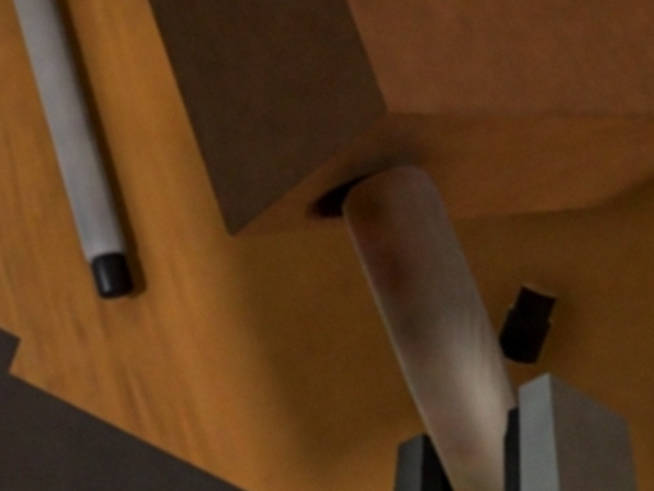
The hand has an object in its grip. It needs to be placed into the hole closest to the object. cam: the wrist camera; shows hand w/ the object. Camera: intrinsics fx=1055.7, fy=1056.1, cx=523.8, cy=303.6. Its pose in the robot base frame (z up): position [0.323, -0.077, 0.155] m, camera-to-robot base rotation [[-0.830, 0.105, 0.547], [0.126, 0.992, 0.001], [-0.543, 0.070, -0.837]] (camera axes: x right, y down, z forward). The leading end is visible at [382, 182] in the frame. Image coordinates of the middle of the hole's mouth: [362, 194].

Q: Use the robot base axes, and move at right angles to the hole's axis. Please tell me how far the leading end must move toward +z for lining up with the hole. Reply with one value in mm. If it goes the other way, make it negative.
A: -2

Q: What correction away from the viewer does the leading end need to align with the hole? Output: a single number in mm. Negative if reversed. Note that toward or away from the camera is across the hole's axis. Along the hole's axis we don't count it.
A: 5

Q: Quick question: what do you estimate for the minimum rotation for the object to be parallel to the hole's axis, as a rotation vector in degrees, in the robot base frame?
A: [1, 0, 0]
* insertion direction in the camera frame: [-0.36, -0.92, 0.15]
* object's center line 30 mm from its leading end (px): [481, 435]

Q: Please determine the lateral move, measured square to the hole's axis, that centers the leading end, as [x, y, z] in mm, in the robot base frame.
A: [4.9, 1.5, -2.4]

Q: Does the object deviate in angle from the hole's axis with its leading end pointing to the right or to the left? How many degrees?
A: left, 1.1°

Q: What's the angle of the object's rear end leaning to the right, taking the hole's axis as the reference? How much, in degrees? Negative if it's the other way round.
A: 1.1
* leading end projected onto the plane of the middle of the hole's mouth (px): [379, 174]

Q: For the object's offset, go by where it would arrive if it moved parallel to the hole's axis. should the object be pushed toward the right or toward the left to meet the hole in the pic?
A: toward the left

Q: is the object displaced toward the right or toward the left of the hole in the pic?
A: toward the right
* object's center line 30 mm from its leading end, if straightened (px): [476, 436]
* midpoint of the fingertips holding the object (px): [511, 440]

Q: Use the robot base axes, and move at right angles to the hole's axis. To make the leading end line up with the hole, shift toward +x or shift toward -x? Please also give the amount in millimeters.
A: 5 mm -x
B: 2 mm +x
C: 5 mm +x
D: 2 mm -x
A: C
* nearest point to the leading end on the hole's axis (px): [365, 203]
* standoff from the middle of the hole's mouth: 1 mm
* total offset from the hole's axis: 6 mm
